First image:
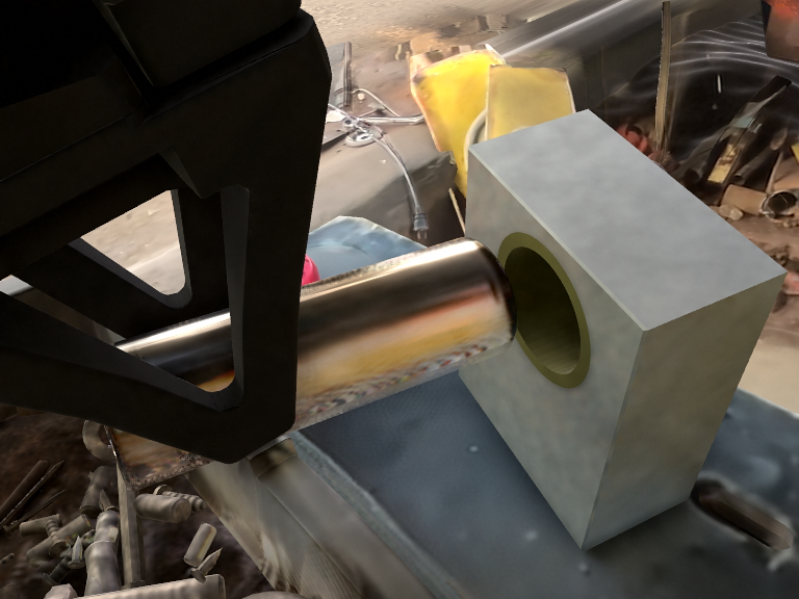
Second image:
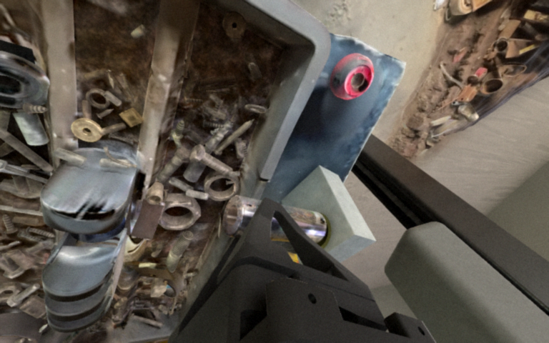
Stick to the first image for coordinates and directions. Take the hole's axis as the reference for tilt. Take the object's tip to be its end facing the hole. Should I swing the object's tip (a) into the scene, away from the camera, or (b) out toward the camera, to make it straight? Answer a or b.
b

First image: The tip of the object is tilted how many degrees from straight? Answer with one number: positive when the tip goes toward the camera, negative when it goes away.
-6°

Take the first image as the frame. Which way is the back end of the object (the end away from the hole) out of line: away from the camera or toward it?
Toward it

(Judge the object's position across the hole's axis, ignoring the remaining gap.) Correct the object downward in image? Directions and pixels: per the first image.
Yes

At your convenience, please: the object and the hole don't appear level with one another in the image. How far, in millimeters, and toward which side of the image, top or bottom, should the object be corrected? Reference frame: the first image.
Toward the bottom, 7.9 mm

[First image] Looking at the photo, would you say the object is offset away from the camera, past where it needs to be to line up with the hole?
Yes

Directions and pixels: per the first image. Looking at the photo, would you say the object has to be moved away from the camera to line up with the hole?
No
